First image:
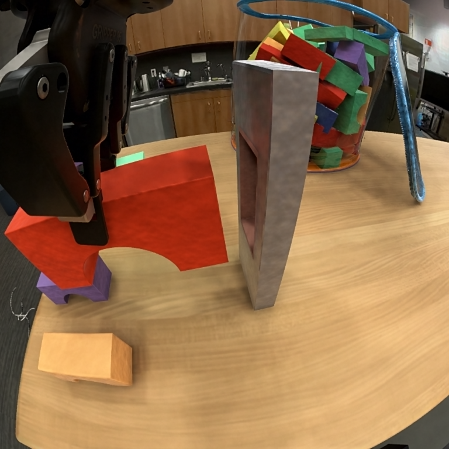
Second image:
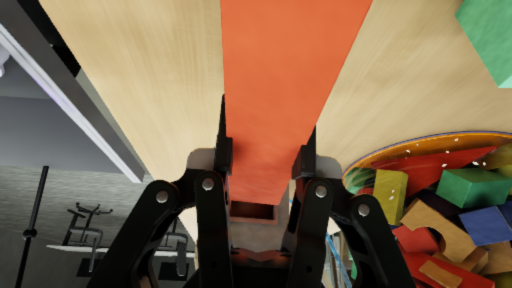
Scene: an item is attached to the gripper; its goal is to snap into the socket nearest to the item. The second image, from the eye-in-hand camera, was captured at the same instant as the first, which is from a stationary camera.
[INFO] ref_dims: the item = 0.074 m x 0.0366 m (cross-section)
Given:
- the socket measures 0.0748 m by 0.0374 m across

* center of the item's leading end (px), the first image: (218, 207)
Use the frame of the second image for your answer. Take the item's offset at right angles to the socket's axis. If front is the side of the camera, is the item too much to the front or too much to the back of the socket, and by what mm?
Too much to the back, 6.0 mm.
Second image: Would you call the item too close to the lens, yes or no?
No
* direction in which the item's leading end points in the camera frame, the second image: [-0.08, 0.54, 0.84]
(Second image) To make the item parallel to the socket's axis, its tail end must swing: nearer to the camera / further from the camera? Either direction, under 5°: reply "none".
none
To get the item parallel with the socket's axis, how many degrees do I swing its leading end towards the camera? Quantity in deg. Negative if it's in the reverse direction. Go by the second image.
-3
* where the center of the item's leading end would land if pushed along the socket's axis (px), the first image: (246, 203)
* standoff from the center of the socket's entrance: 19.1 mm
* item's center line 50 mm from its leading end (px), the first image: (144, 223)
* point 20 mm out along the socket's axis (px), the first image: (216, 201)
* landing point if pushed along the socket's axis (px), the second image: (256, 168)
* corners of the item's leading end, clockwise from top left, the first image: (205, 144), (213, 175), (228, 262), (220, 226)
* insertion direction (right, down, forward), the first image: [0.98, -0.17, 0.08]
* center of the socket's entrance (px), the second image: (255, 174)
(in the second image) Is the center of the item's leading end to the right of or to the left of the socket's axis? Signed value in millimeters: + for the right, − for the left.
0.2
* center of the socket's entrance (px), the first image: (247, 196)
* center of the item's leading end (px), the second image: (257, 158)
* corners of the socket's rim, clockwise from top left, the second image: (238, 136), (277, 139), (275, 220), (228, 216)
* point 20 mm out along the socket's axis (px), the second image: (256, 165)
